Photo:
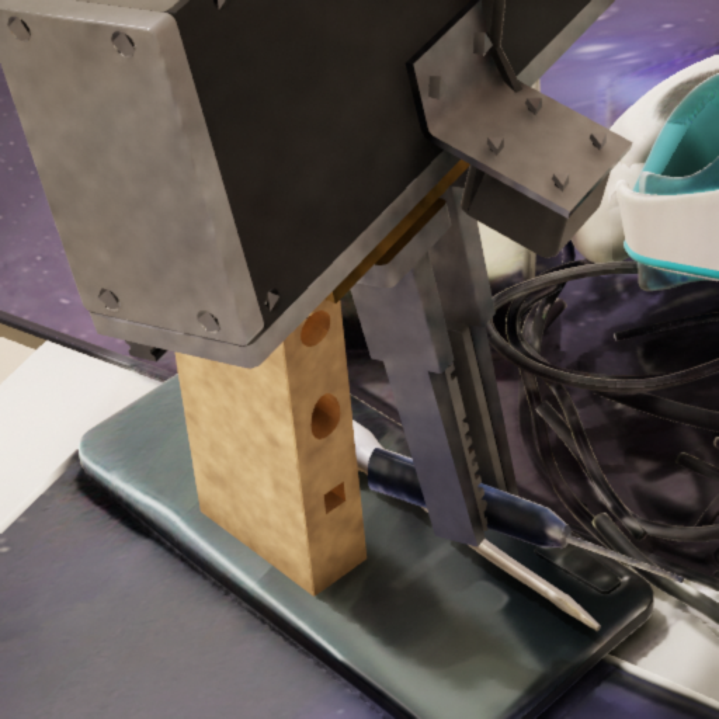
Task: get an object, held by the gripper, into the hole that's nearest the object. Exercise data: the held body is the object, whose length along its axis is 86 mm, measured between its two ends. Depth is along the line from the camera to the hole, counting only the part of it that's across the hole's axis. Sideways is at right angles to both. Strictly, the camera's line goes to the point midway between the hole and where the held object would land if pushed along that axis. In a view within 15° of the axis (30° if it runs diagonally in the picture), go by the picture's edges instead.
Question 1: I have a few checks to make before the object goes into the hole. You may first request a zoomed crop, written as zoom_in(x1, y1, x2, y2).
zoom_in(240, 290, 570, 620)
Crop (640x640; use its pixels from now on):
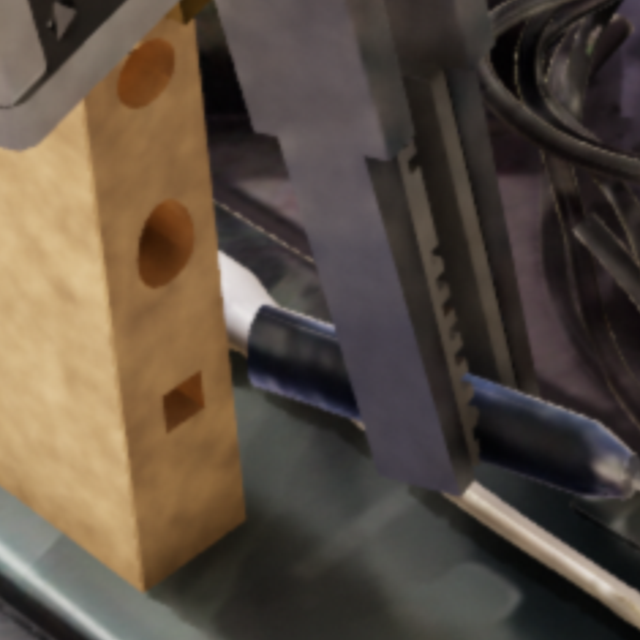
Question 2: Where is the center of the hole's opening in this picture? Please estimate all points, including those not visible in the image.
[165, 242]
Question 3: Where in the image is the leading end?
[259, 342]
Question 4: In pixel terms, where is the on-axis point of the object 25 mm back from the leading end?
[426, 400]
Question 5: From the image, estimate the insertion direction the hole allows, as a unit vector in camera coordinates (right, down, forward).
[-0.68, -0.43, 0.59]
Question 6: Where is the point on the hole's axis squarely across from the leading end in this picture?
[255, 302]
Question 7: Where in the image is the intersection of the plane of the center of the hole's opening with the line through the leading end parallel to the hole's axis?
[170, 282]
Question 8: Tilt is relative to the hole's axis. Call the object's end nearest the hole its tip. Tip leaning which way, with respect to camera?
Toward the camera.
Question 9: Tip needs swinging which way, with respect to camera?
Away from the camera.
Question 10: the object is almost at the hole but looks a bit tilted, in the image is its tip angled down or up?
its tip is angled down.
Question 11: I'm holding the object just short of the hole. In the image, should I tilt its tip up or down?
Up
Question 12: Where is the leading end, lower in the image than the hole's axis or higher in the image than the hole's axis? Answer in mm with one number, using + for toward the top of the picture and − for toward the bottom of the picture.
-4.0
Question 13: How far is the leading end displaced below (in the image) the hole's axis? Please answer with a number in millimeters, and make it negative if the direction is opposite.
4.0
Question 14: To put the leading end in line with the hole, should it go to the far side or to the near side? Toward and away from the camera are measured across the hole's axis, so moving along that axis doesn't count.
Near side
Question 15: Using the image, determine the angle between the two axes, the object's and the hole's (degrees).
14.5
